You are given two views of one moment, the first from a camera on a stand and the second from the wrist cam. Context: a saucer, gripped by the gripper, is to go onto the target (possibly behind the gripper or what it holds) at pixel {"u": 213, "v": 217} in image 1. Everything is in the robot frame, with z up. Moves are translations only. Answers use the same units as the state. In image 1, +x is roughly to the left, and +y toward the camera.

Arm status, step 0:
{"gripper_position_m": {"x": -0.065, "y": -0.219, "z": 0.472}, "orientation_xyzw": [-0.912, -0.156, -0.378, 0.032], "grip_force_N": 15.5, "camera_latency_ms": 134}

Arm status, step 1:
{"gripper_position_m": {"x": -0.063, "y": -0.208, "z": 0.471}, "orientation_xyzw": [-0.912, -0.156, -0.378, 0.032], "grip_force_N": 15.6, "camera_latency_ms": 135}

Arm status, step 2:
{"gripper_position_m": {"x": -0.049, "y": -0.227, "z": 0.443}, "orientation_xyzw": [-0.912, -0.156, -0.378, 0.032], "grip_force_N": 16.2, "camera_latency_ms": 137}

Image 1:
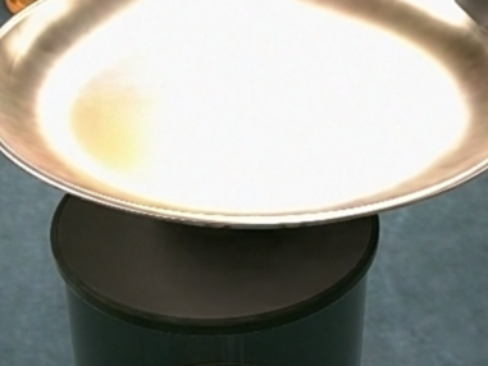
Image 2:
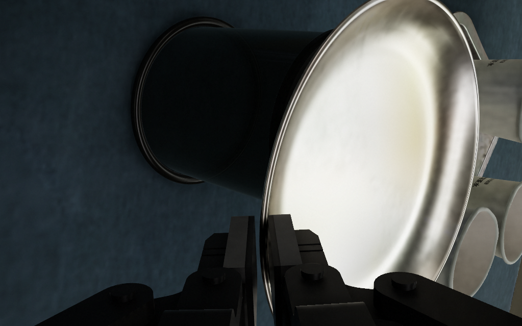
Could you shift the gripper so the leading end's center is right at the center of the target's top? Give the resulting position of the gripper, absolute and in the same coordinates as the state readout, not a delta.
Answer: {"x": -0.039, "y": -0.210, "z": 0.421}

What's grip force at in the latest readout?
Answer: 16.2 N

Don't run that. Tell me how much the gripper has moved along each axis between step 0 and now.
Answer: {"x": 0.016, "y": -0.008, "z": -0.029}

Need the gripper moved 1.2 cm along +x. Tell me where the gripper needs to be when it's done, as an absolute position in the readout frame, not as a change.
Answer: {"x": -0.037, "y": -0.227, "z": 0.443}
